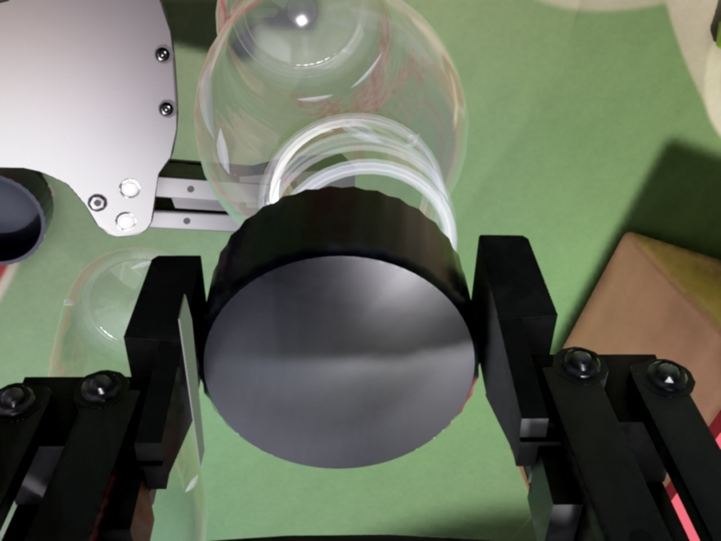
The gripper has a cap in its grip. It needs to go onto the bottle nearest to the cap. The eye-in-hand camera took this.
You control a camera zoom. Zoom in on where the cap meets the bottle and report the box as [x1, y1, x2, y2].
[140, 90, 560, 510]
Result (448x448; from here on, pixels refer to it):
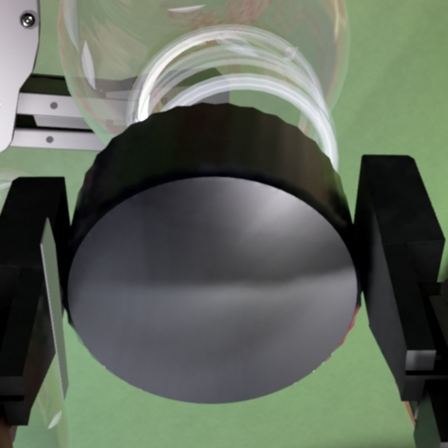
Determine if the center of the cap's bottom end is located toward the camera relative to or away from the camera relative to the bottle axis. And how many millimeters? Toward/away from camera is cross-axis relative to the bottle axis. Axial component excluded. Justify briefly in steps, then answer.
Leading end at x=212, y=223, bottle at x=240, y=172
Gap along the axis ≈ 16.2 mm
Pushed straight on, it lands at x=202, y=174
Its miss has a component of 7.3 px toward the camera
Scale that way ≈ 5.38 px/mm
Offset = 7.3 / 5.38 = 1.4 mm
=> toward, 1.4 mm
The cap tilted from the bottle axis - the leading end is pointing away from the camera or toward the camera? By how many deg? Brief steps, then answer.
Leading end at x=212, y=223
10 mm back along its center line: x=212, y=264
If it were straight, that would be at x=219, y=260
The difference has a component of 2.7 px away from the camera
At about 6.03 px/mm, that's 2.7 / 6.03 = 0.4 mm
Its rear end leans asin(0.4 / 10) = 2° that way, so its leading end points toward the camera
=> toward, 2°
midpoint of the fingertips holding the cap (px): x=212, y=215
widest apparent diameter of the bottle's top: 202 px
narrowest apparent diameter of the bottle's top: 178 px
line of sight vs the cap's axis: 34°
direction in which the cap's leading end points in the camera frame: [-0.03, -0.53, 0.84]
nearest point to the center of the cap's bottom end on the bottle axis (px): x=254, y=221
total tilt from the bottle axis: 7°
